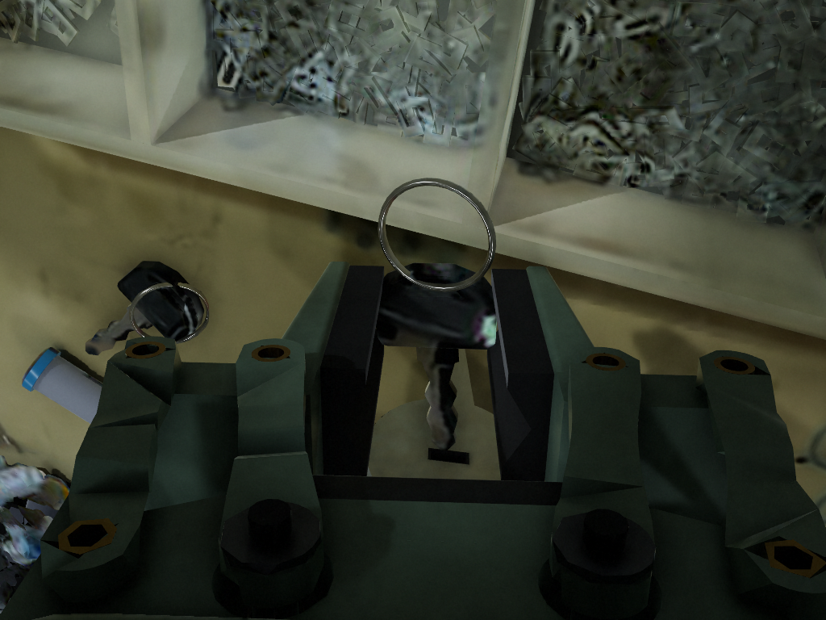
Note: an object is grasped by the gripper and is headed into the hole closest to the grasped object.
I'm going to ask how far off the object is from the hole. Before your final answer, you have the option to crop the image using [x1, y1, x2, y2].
[370, 350, 520, 500]
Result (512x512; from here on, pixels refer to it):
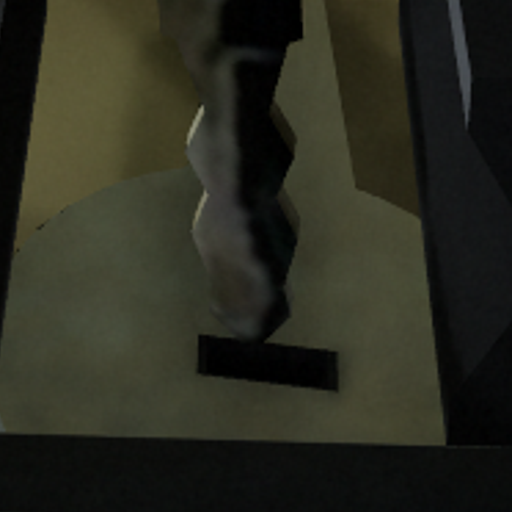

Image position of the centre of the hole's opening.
[267, 362]

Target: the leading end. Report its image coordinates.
[253, 332]

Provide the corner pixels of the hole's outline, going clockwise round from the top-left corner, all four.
[207, 337], [328, 352], [328, 387], [205, 372]

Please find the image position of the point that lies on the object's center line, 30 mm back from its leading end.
[233, 26]

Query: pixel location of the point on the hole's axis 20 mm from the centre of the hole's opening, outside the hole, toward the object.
[309, 165]

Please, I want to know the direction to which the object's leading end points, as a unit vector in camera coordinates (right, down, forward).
[0.07, 0.78, 0.62]

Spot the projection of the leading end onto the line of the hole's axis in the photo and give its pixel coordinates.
[273, 333]

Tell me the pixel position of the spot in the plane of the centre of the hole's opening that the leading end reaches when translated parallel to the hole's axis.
[247, 361]

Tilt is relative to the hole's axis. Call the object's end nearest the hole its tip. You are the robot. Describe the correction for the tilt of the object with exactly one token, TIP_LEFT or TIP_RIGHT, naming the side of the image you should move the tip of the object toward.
TIP_LEFT

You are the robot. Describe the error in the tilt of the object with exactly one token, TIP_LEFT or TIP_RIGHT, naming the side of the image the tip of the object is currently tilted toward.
TIP_RIGHT

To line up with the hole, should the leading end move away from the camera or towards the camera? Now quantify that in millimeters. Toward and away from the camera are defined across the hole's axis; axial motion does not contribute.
Away, 0.3 mm

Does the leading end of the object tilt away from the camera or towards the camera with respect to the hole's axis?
Away

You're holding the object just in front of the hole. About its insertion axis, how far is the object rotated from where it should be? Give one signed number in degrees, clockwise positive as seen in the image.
+5°
